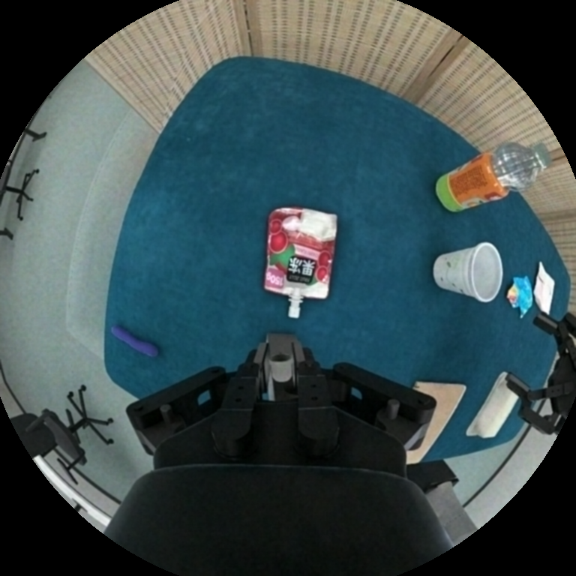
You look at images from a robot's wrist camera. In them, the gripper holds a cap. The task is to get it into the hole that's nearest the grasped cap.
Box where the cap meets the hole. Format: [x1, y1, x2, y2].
[240, 320, 350, 430]
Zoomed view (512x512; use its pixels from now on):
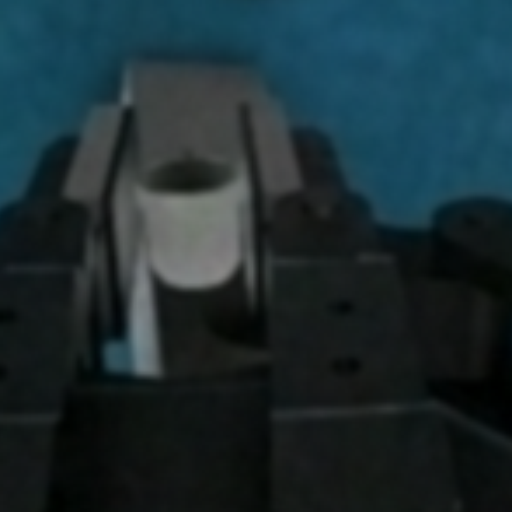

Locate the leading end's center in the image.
(196, 270)

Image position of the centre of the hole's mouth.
(263, 315)

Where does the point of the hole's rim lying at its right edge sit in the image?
(330, 321)

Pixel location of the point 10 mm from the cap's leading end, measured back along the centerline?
(192, 214)

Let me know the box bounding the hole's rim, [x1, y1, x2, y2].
[199, 283, 328, 351]

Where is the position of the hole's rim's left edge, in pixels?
(197, 308)

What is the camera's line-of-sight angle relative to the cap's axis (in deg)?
62.9

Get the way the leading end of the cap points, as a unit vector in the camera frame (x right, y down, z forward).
[0.06, 1.00, 0.05]

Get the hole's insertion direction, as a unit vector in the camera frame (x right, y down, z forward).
[-0.09, 0.99, 0.08]

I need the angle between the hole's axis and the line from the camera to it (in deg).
58.7

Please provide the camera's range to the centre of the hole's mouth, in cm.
16.1 cm

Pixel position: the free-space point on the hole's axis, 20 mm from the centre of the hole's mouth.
(278, 204)

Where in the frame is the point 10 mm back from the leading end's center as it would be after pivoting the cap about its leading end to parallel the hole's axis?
(202, 215)

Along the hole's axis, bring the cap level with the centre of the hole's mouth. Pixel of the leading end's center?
(194, 295)

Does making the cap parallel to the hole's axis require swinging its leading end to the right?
no

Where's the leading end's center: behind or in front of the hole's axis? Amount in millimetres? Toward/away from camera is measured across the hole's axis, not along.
4 mm behind

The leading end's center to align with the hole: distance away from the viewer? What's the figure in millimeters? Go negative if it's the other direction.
-4
